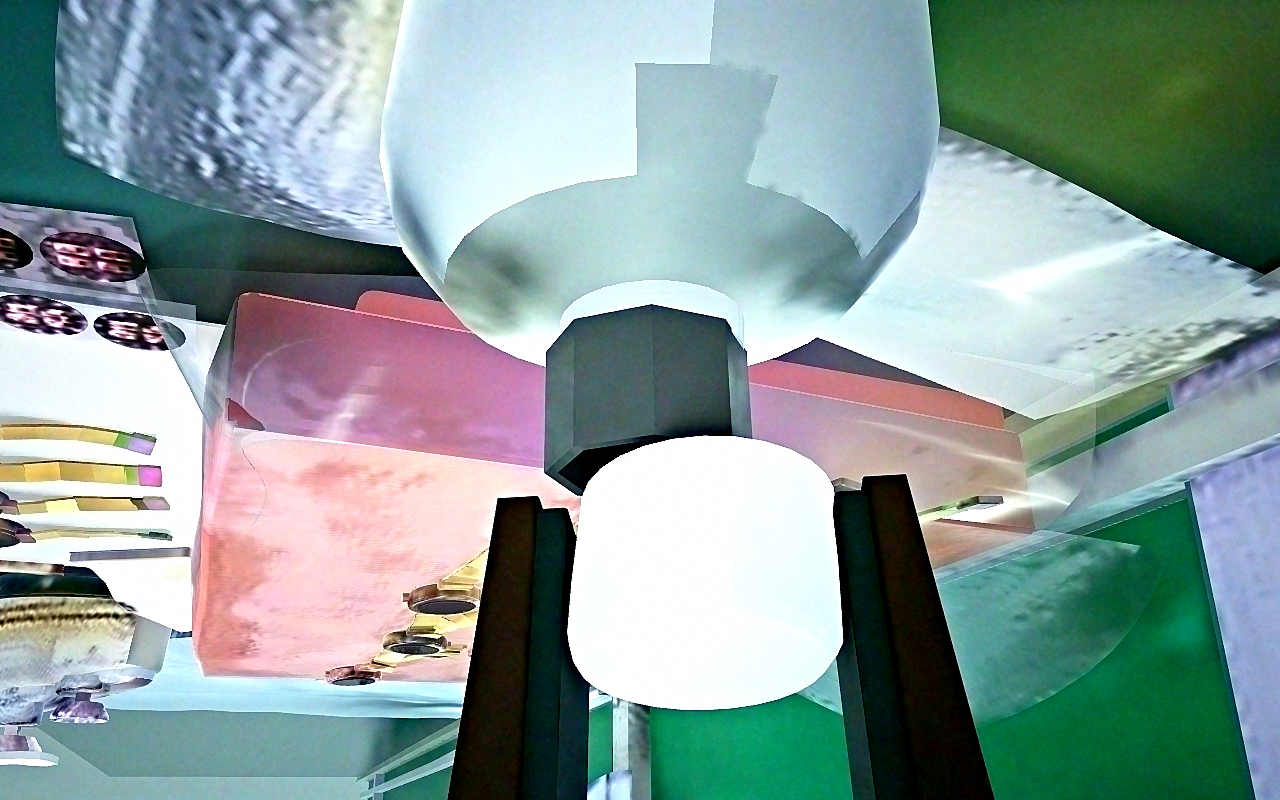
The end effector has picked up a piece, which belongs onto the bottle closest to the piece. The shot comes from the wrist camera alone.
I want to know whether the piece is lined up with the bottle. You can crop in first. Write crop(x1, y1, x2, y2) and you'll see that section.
crop(500, 250, 1050, 800)
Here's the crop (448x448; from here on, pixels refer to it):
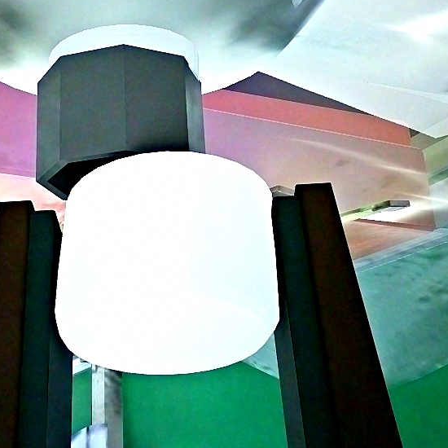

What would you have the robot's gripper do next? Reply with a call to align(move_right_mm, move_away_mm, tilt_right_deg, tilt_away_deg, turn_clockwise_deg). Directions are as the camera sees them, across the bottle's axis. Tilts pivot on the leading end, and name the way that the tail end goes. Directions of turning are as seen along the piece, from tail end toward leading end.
align(-6.2, -0.5, 1, 14, 0)
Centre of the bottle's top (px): (122, 180)
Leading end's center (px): (168, 209)
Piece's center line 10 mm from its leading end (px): (171, 276)
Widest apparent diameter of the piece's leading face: 207 px
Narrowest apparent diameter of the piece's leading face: 105 px
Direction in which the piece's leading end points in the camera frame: [0.00, -0.81, 0.59]
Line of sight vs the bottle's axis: 71 deg
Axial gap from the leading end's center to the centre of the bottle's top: 4 mm
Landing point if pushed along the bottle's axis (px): (167, 180)
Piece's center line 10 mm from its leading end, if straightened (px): (172, 282)
